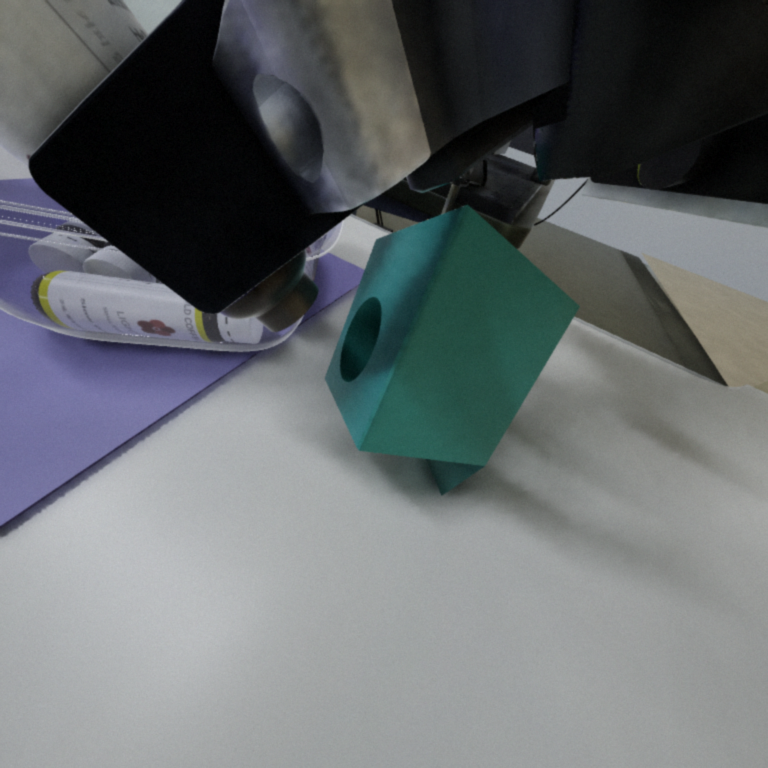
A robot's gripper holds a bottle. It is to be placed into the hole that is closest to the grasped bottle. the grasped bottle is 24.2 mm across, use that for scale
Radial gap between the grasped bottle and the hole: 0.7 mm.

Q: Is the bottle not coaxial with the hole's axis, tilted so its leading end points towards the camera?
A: No
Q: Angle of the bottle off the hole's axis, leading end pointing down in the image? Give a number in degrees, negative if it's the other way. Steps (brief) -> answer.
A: Leading end at (293, 307)
30 mm back along its center line: (154, 167)
If it were straight, that would be at (130, 244)
The difference has a component of 75.8 px up in the image
At about 6.01 px/mm, that's 75.8 / 6.01 = 12.6 mm
Its tail end leans asin(12.6 / 30) = 25° that way, so its leading end points down in the image
So: 25
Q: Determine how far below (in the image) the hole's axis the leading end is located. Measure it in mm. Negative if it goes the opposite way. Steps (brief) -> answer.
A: Leading end at (293, 307), hole at (358, 339)
Gap along the axis ≈ 19.1 mm
Pushed straight in, it lands at (361, 334)
Its miss has a component of 6.3 px up in the image
Scale that way ≈ 3.49 px/mm
Offset = 6.3 / 3.49 = 1.8 mm
So: -1.8
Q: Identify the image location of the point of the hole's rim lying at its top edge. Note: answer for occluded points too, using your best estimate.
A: (373, 296)
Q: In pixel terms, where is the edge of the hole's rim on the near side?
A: (374, 346)
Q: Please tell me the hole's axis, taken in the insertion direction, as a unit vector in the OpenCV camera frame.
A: [0.84, 0.24, 0.48]
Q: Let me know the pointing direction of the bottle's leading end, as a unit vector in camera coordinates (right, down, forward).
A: [0.48, 0.53, 0.70]
